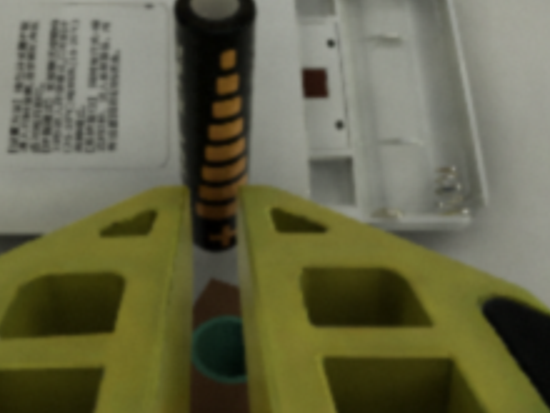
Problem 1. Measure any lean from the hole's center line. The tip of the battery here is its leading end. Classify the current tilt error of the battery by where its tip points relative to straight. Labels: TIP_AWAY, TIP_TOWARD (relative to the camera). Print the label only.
TIP_AWAY
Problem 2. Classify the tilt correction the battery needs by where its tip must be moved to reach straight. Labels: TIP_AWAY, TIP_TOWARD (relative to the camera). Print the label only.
TIP_TOWARD
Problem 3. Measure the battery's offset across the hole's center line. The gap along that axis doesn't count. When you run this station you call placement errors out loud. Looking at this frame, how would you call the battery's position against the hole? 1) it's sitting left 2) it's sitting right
1
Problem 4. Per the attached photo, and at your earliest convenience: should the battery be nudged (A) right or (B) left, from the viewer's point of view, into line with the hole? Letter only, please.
A
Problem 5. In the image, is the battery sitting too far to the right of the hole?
No
